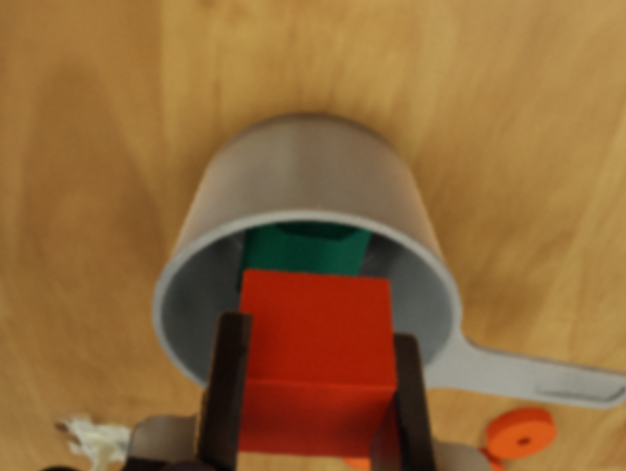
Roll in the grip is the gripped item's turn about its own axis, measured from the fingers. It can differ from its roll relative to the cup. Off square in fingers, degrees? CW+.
-5°
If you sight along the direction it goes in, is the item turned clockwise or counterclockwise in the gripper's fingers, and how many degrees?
Counterclockwise, 5 degrees
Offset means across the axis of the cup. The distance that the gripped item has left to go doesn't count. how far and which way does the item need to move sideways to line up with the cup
1 mm left
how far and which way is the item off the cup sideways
1 mm right
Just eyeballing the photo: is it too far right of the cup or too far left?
It's too far right.
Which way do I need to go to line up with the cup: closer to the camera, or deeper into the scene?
Deeper into the scene.
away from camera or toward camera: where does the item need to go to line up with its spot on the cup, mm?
away from camera, 20 mm
